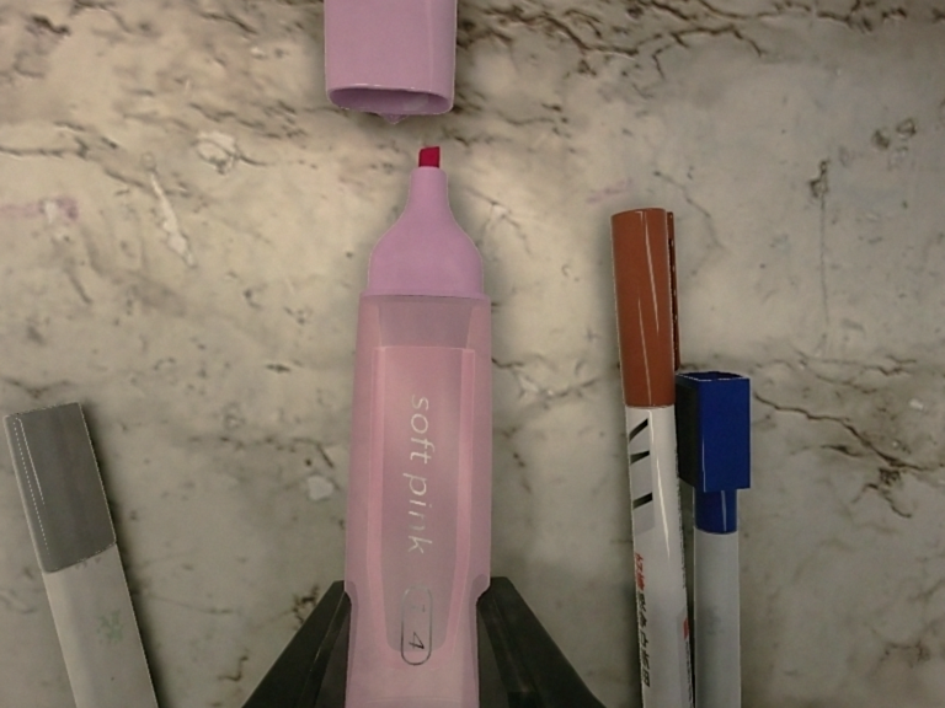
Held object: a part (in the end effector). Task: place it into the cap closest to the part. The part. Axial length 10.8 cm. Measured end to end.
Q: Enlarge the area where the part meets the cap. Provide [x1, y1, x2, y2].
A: [300, 70, 660, 430]
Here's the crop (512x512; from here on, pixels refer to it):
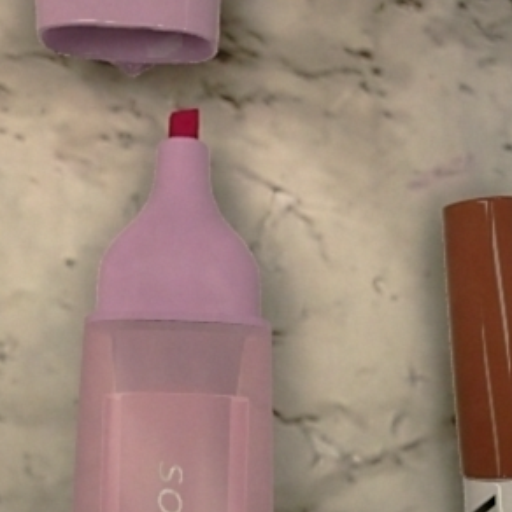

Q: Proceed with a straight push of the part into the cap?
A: No. Tilt the part's rear end 12° further from the camera, pivoting on its leading end. Move the part 8 mm to the left. Then push it straight in.
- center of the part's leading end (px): x=184, y=107
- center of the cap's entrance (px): x=129, y=45
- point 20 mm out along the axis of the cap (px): x=128, y=197
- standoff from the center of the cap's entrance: 7 mm
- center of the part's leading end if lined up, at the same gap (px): x=129, y=101
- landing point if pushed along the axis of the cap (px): x=185, y=53
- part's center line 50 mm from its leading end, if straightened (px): x=179, y=463
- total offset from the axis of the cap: 8 mm
